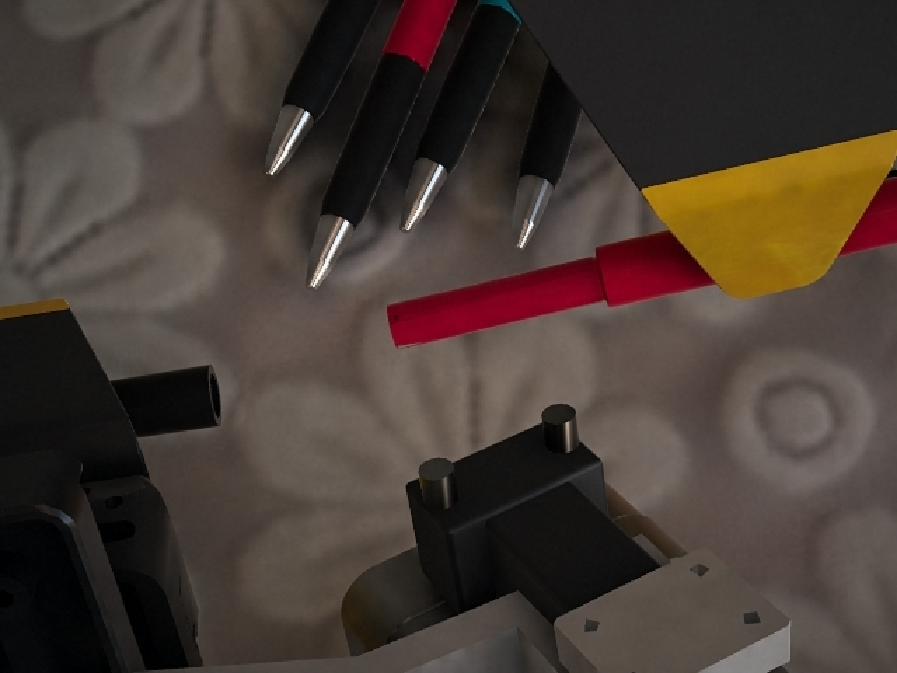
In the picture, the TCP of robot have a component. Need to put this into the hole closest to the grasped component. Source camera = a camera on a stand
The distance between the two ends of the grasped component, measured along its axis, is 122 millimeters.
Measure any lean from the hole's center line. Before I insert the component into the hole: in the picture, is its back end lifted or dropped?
Lifted
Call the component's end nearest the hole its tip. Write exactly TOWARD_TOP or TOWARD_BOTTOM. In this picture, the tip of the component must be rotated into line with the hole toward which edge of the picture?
TOWARD_TOP
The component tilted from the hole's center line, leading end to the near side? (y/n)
no
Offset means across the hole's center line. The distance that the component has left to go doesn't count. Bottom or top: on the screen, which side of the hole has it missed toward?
top
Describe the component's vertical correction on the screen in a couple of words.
Move it down
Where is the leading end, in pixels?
(393, 327)
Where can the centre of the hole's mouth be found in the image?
(215, 395)
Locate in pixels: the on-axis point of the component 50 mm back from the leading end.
(694, 257)
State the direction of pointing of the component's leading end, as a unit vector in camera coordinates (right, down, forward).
[-0.97, 0.22, 0.12]
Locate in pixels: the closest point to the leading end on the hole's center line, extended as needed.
(399, 367)
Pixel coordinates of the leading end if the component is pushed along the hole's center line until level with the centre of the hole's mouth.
(209, 355)
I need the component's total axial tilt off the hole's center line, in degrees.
8 degrees
